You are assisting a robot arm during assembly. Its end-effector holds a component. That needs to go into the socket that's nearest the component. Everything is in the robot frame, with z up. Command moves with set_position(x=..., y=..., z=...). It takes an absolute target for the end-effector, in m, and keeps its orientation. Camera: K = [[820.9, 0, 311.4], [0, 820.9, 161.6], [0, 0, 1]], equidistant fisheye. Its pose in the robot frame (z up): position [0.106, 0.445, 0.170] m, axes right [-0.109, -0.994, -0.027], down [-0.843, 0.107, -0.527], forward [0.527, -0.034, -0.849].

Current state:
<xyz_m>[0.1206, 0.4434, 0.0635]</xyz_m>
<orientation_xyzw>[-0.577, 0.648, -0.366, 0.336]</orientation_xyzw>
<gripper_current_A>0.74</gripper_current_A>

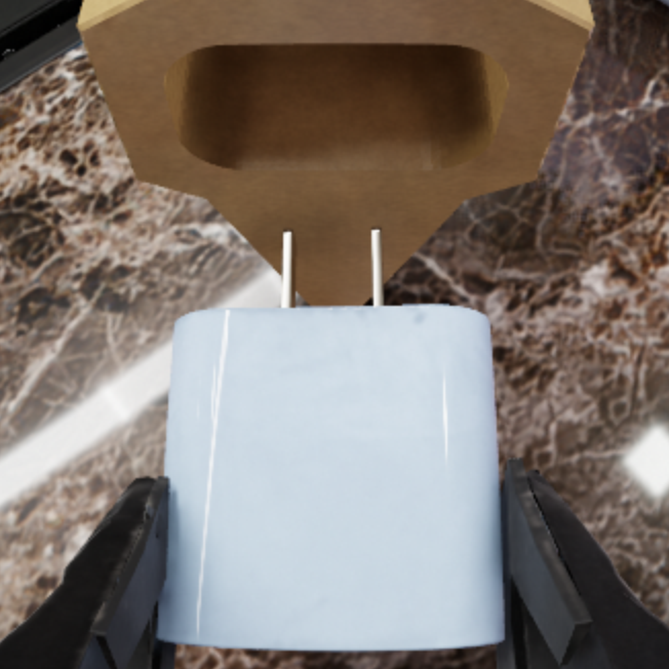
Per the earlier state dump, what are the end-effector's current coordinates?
[0.1206, 0.4434, 0.0635]
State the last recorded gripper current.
0.74 A
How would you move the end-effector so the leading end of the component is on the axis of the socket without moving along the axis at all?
set_position(x=0.1205, y=0.4429, z=0.0841)
